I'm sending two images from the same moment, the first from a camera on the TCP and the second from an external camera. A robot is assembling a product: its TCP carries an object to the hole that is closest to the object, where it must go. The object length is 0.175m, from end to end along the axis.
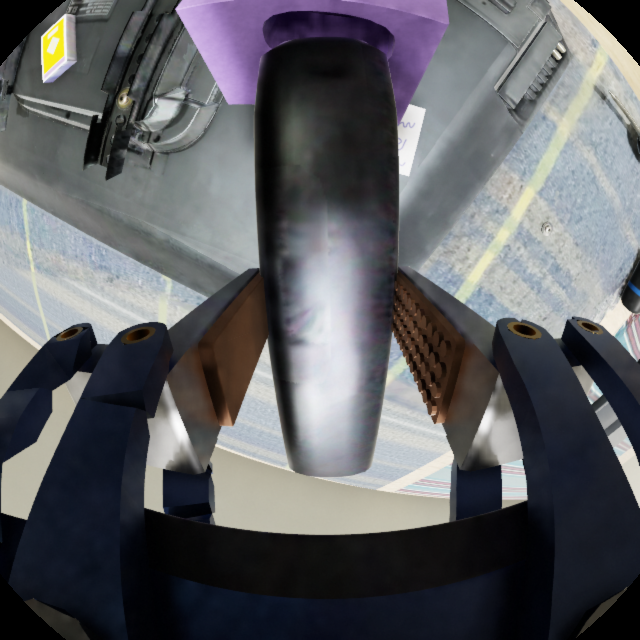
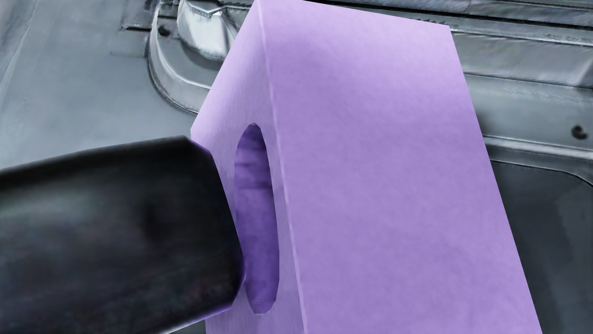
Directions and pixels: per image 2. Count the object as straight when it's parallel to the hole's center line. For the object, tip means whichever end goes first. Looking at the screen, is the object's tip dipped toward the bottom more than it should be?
No

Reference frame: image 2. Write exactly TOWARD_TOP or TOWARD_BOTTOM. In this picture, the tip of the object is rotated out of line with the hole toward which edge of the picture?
TOWARD_TOP

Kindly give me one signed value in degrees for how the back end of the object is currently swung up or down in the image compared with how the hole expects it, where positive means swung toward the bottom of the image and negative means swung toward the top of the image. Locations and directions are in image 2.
+15.7°

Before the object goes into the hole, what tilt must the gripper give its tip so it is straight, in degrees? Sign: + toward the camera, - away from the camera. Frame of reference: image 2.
-10.3°

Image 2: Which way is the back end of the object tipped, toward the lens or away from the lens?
Away from the lens
